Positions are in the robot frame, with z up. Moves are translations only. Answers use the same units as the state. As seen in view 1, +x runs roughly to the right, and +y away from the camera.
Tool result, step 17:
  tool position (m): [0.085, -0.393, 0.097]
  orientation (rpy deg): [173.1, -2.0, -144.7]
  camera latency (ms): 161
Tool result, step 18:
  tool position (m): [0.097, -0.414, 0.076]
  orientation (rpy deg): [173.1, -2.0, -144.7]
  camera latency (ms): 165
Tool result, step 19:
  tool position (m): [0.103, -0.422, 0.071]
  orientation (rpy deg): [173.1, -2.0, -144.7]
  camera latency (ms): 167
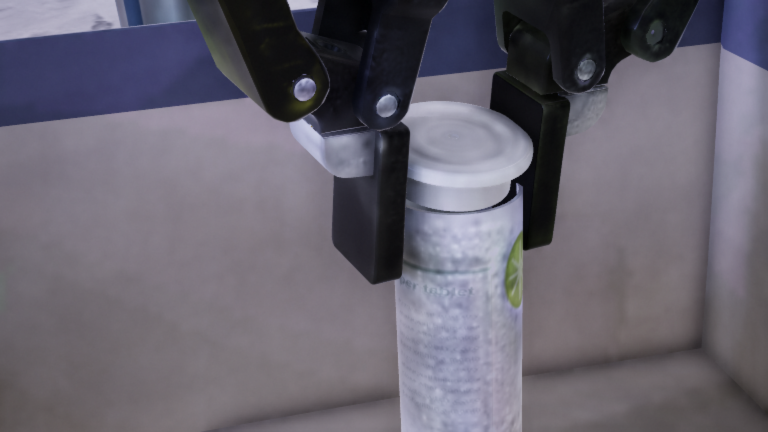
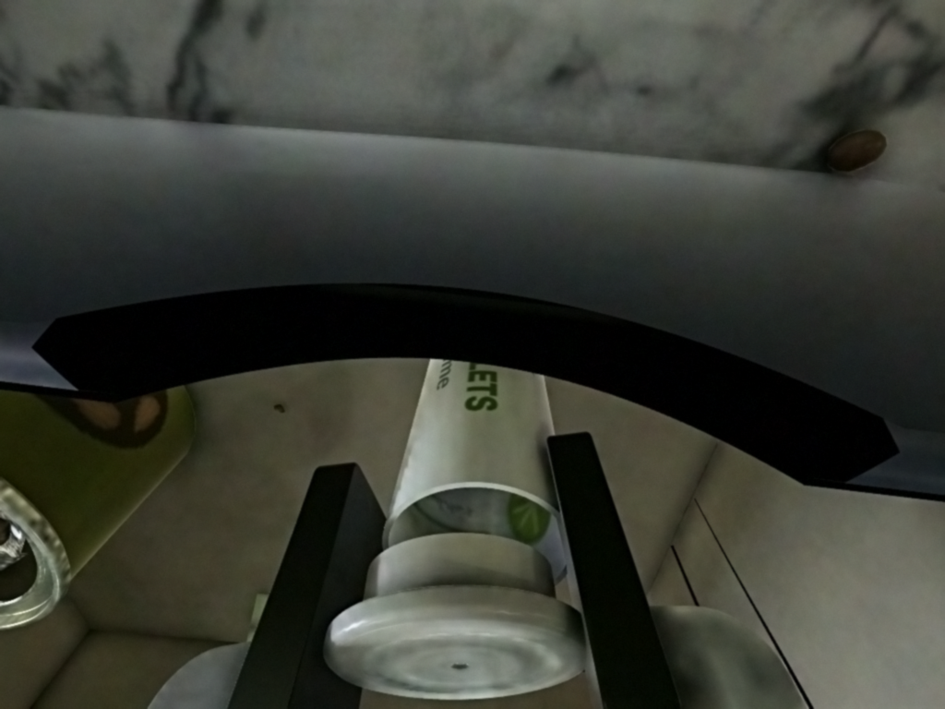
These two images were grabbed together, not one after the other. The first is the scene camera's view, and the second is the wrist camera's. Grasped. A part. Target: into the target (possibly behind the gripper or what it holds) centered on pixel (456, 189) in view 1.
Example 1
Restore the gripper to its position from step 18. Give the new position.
[0.097, -0.414, 0.076]

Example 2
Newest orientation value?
[173.1, -2.0, -144.7]
